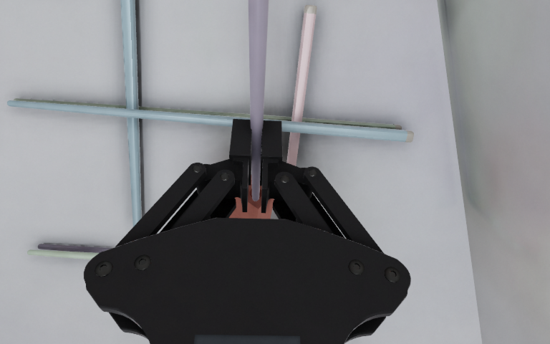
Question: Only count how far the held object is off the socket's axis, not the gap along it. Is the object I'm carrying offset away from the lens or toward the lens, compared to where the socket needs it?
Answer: It's offset toward the lens.

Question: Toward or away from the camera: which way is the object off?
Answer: Toward the camera

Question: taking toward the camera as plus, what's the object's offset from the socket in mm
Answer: +5 mm

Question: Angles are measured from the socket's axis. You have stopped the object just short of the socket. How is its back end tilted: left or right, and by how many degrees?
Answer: Left, 4°

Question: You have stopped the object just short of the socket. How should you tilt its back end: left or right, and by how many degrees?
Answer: Right, 4°
